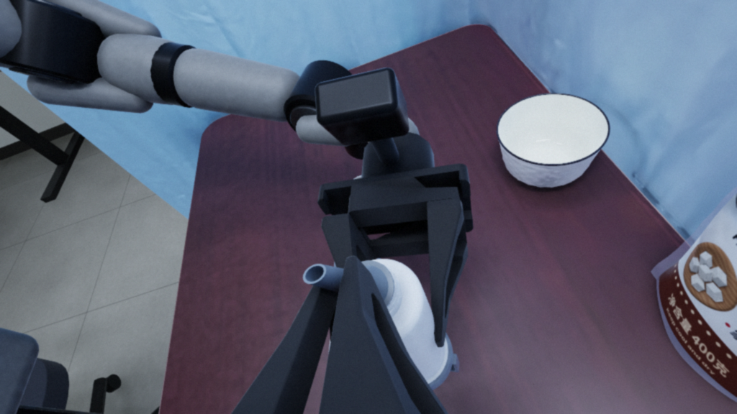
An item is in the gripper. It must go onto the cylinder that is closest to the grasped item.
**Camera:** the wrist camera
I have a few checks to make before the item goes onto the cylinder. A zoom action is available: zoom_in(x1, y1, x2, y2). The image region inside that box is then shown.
zoom_in(250, 80, 480, 310)
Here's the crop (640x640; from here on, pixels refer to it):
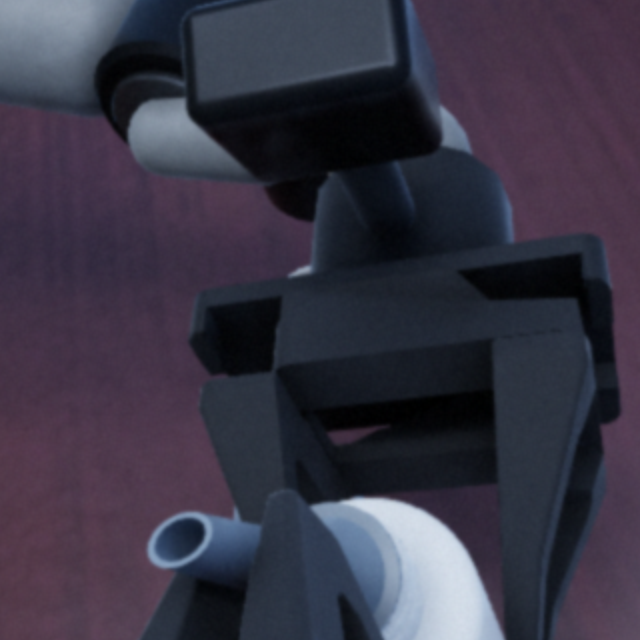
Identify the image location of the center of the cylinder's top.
x=331, y=575
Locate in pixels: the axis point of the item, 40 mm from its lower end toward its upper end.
x=210, y=547
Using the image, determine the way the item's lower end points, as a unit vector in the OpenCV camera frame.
[0.35, 0.29, 0.89]
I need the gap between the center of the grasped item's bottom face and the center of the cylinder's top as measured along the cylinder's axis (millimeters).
6.7 mm
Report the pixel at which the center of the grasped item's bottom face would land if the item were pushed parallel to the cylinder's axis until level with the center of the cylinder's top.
x=341, y=593
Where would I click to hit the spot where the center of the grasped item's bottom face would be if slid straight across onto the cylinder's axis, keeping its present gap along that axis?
x=319, y=559
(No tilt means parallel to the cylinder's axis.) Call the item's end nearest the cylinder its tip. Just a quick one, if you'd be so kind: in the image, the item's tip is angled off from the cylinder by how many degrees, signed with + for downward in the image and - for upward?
-16.3°
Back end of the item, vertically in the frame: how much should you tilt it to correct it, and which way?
16.3°, up
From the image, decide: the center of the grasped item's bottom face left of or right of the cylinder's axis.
Right
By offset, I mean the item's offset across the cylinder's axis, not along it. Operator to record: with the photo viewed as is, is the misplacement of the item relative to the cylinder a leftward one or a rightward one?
Rightward
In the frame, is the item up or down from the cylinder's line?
It's down from the line in the frame.
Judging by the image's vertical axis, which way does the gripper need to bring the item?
Up
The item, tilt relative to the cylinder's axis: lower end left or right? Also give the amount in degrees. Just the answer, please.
Right, 5.6 degrees
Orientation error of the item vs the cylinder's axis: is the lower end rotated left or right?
Right
